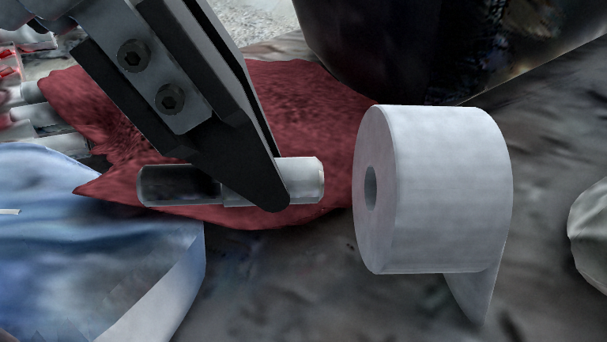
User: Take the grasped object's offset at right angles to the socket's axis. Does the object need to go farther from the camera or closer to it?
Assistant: Farther from the camera, by 2 mm.
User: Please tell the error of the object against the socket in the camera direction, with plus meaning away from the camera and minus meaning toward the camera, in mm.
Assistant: -2 mm
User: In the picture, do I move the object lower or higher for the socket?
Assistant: Move it lower in the picture.
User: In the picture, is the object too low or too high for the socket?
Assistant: It's too high in the picture.
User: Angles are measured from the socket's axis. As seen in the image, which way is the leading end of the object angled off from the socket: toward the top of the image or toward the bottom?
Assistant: top
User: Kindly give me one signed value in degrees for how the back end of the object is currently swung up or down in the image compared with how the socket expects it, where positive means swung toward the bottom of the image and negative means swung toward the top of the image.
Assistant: +2°
